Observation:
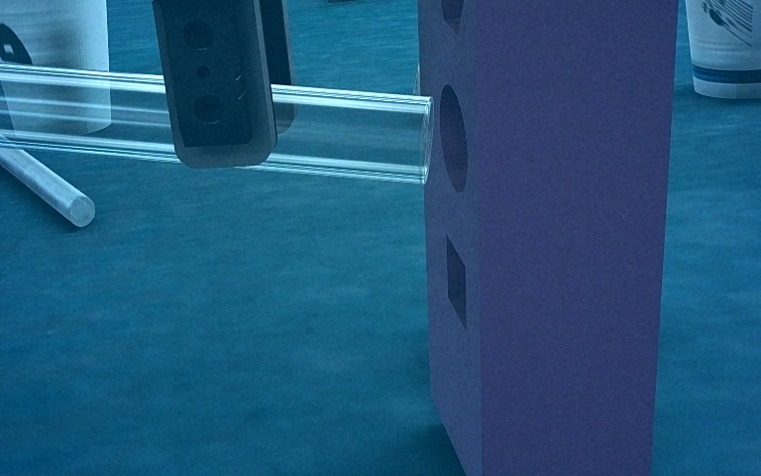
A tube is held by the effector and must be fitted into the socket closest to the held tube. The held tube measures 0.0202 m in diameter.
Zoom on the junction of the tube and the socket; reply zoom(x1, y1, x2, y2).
zoom(240, 0, 520, 280)
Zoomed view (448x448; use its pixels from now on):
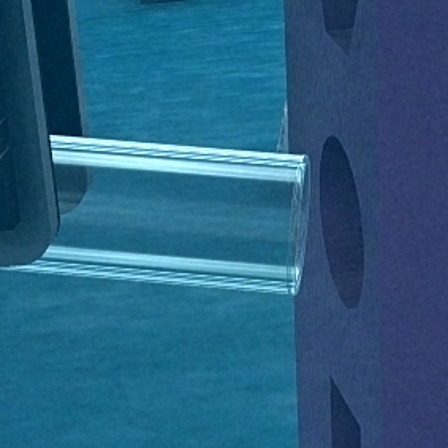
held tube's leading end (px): x=303, y=225
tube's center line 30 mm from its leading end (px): x=96, y=208
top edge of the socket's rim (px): x=330, y=135
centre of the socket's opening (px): x=340, y=223
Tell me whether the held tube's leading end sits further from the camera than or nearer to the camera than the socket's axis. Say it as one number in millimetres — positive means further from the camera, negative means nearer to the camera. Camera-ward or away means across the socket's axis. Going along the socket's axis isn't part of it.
-0.5
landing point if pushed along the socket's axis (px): x=341, y=221
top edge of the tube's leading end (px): x=309, y=154
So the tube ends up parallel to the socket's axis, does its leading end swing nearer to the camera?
no
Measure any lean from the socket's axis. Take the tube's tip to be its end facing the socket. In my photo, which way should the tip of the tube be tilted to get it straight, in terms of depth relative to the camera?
Away from the camera
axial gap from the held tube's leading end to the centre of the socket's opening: 5.6 mm
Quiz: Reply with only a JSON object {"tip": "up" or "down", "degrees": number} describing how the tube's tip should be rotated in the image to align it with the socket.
{"tip": "up", "degrees": 12}
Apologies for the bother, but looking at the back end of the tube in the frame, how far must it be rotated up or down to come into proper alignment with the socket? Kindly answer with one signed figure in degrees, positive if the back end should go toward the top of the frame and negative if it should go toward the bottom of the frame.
-12°
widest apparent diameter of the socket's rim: 175 px
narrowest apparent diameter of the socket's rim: 40 px
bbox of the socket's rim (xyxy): [319, 136, 364, 309]
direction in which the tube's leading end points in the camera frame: [0.99, 0.09, -0.10]
